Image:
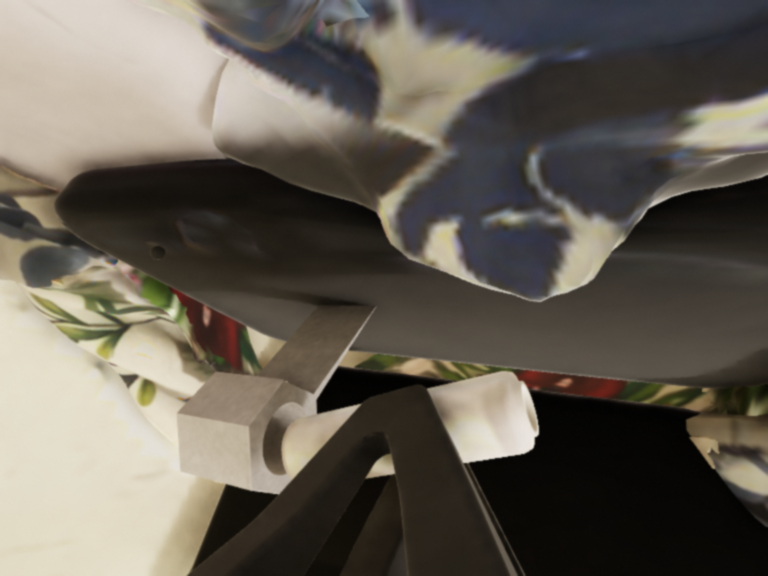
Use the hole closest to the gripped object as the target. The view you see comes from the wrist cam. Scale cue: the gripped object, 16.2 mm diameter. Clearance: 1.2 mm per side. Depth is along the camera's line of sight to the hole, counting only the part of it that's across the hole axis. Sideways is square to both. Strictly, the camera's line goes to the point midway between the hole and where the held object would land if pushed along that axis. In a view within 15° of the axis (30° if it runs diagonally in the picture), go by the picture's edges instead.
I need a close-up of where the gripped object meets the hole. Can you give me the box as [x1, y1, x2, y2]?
[100, 156, 520, 576]
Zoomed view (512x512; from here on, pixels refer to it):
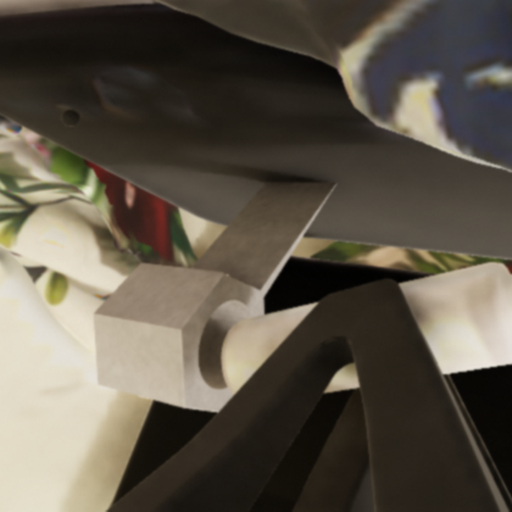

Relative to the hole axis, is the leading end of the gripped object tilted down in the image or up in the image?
down

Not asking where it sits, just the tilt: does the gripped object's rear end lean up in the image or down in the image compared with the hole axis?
up

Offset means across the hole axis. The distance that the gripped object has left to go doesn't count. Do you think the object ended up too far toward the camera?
Yes

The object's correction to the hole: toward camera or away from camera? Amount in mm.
Away from camera, 4 mm.

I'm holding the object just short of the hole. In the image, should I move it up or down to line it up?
up

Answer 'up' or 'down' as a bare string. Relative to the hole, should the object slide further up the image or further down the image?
up

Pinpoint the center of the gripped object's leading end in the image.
[239, 362]

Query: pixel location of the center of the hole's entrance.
[228, 343]

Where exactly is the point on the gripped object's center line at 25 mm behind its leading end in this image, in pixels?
[346, 341]

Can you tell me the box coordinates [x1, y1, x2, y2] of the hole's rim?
[198, 300, 254, 389]

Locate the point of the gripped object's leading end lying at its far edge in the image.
[261, 365]

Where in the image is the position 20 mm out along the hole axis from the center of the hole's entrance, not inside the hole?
[306, 358]

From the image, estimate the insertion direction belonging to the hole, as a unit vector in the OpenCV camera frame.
[-0.88, 0.00, 0.47]

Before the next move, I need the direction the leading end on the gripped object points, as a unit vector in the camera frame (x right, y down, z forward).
[-0.87, 0.30, 0.39]

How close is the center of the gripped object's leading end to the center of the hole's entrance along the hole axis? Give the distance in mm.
7 mm

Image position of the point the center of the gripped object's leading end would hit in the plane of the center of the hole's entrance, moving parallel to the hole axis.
[211, 356]
